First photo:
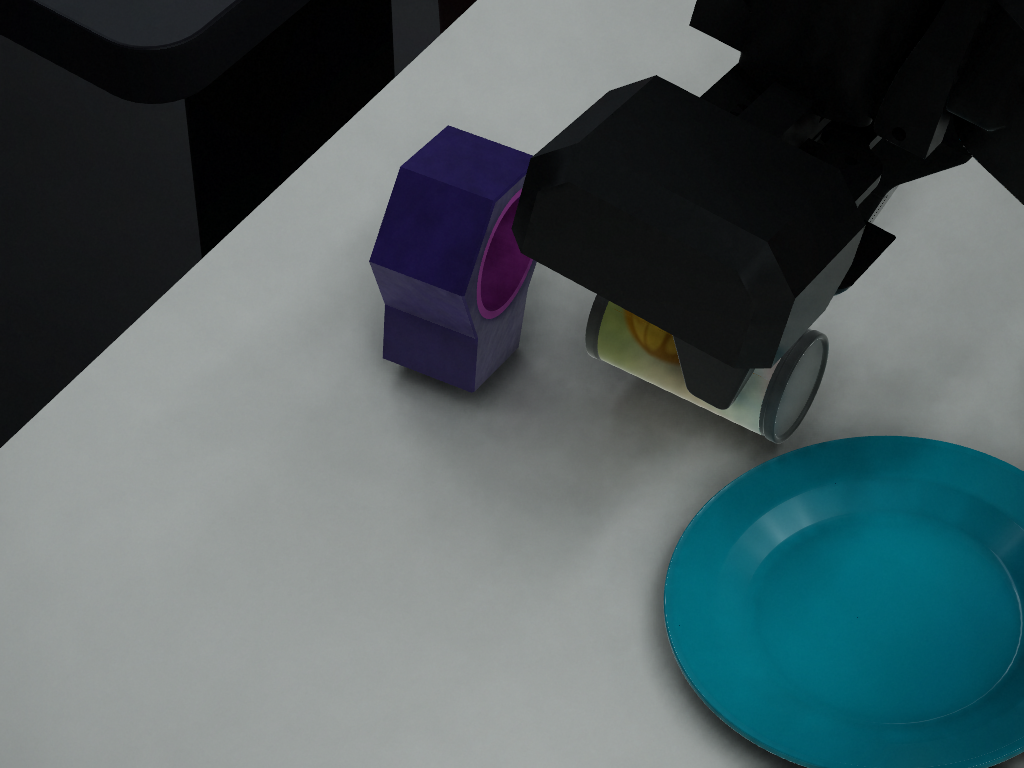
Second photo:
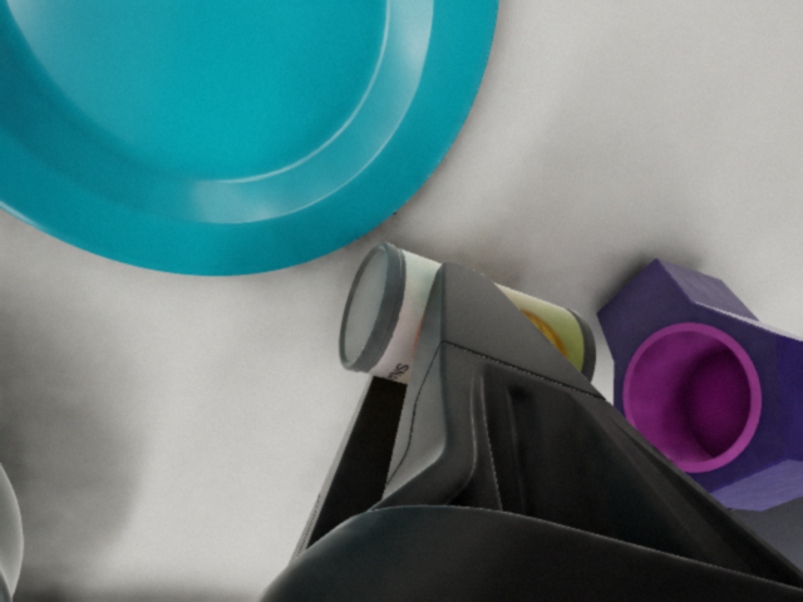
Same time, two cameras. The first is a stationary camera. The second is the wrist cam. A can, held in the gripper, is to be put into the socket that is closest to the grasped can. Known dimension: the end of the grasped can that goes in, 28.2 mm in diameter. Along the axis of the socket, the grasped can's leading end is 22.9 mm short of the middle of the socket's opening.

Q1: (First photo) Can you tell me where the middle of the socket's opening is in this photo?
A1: [510, 252]
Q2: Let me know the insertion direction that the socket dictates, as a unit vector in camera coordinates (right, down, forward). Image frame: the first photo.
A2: [-0.88, -0.34, 0.33]
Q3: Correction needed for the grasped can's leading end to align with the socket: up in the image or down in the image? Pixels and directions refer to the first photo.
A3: up
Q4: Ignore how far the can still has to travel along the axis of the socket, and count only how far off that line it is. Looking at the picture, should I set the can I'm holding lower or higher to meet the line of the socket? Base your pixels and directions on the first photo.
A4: higher
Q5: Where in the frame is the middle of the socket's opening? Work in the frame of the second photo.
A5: [682, 394]
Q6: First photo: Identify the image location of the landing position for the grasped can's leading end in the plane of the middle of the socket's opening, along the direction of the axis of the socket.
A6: [529, 270]
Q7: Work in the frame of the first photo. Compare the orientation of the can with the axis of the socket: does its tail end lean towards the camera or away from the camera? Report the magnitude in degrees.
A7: towards, 1°
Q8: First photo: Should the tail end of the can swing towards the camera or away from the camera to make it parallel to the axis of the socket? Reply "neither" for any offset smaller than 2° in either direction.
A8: neither
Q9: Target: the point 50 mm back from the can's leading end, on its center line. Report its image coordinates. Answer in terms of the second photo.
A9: [365, 309]
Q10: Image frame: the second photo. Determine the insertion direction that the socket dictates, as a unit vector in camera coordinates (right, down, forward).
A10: [0.92, 0.22, 0.33]
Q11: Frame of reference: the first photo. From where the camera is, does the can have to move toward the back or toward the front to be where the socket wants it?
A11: front
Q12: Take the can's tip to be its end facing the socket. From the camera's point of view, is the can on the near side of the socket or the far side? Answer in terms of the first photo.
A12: The far side.
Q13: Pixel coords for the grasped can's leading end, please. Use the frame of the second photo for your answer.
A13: [552, 363]
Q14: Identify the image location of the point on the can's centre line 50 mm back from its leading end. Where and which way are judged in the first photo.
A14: [798, 384]
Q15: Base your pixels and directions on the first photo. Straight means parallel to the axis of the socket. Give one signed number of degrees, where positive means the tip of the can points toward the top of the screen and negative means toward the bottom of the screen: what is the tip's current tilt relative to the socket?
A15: 3
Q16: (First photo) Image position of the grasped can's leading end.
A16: [613, 302]
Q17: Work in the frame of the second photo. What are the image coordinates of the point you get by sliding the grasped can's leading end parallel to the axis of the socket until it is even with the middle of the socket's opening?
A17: [623, 378]
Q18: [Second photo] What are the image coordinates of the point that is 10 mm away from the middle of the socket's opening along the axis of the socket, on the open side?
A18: [649, 387]
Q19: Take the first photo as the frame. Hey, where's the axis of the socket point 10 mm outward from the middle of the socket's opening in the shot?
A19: [547, 266]
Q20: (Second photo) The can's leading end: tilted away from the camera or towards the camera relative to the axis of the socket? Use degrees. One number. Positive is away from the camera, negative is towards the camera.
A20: 1
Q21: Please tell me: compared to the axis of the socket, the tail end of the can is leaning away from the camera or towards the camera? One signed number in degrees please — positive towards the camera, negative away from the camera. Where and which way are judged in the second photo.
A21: 1
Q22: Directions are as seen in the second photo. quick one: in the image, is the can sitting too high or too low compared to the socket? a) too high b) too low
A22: a
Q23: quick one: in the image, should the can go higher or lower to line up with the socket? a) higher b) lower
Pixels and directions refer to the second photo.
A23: b
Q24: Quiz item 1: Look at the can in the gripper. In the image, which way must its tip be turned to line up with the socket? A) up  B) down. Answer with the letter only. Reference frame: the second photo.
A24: A
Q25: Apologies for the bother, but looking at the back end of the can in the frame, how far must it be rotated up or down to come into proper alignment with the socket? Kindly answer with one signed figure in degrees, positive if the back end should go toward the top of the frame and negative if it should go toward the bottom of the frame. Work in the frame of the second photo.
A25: -3°
